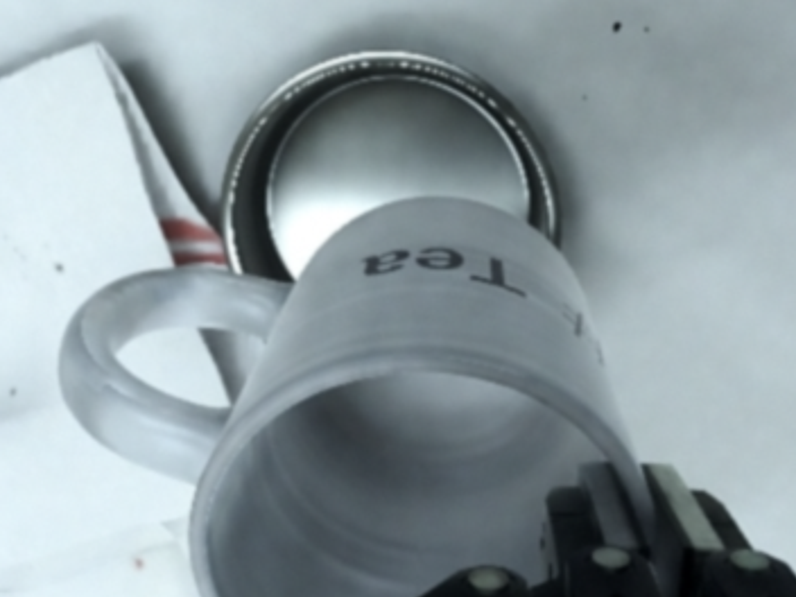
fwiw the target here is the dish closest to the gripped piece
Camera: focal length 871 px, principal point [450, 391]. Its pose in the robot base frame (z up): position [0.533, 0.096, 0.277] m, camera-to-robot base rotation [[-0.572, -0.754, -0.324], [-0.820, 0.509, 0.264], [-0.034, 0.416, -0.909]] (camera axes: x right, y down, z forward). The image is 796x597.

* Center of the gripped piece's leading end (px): [438, 343]
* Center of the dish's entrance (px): [389, 233]
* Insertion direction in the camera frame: [0.03, -0.42, 0.91]
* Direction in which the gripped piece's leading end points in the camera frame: [0.02, -0.46, 0.89]
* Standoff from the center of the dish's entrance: 2.59 cm
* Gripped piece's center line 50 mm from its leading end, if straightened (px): [427, 427]
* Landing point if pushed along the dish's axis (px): [442, 311]

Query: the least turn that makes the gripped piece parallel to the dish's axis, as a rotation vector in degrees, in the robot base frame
[1, 3, 0]

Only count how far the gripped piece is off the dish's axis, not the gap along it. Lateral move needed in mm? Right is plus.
-20.0 mm

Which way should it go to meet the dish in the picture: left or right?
Left

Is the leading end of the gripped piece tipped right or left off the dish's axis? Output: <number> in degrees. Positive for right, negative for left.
-2

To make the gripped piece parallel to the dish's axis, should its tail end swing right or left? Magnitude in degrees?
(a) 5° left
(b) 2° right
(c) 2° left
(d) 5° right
c

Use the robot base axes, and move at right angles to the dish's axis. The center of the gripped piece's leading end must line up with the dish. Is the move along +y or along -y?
-y

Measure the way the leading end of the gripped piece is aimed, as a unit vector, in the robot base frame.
[0.05, -0.01, -1.00]

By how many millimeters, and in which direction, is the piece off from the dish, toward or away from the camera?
19.2 mm away from the camera

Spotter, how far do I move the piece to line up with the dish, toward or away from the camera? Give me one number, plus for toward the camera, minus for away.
+19.2 mm

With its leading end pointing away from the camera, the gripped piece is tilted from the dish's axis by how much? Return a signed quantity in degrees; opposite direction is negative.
-3

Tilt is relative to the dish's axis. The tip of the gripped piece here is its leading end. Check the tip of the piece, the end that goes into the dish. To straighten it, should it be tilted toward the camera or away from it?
Away from it
